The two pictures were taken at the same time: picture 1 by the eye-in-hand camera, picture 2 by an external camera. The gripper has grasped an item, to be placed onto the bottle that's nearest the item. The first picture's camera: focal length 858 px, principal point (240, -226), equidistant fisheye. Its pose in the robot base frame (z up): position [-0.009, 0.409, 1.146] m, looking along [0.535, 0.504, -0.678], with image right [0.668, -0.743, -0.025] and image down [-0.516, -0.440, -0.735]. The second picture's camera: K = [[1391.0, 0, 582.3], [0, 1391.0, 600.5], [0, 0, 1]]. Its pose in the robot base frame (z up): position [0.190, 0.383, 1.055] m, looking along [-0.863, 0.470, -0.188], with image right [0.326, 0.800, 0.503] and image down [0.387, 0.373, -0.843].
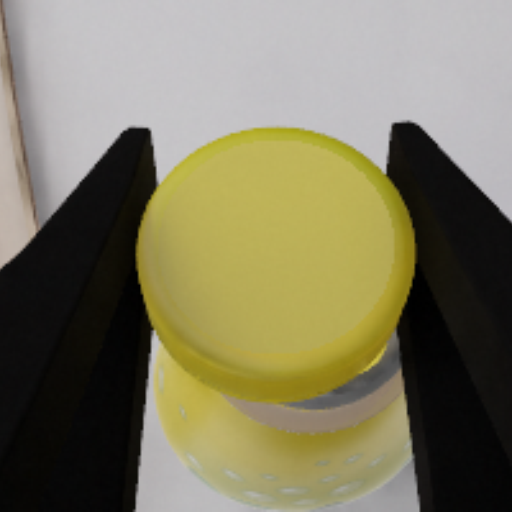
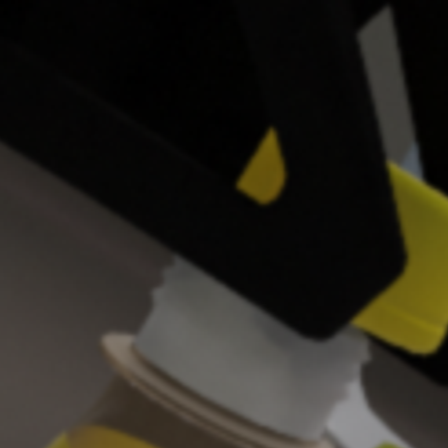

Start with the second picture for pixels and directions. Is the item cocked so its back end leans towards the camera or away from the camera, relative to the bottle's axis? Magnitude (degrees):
Towards, 1.1°
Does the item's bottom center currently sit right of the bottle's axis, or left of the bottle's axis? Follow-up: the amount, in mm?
Right, 4.9 mm
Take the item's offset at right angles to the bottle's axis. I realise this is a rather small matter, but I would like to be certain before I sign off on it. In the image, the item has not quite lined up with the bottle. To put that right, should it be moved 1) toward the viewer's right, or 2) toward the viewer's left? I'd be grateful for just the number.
2
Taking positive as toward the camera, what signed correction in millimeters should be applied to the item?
+3.2 mm
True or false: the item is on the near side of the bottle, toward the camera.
False
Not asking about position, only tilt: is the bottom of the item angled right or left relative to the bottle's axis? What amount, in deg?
Left, 1.0°
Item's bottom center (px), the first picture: (274, 284)
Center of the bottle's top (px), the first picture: (318, 302)
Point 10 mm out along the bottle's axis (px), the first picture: (323, 285)
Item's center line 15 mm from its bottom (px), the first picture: (276, 250)
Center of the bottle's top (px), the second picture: (280, 291)
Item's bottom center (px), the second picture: (325, 292)
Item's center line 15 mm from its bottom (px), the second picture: (383, 187)
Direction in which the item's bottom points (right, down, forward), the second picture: [-0.52, 0.83, 0.20]
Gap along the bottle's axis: 2.4 mm
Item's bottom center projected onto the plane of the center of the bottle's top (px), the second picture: (317, 308)
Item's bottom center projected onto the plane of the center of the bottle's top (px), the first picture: (274, 288)
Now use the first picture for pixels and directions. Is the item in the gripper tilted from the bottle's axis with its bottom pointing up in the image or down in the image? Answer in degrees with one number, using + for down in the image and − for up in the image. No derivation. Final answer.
1.4
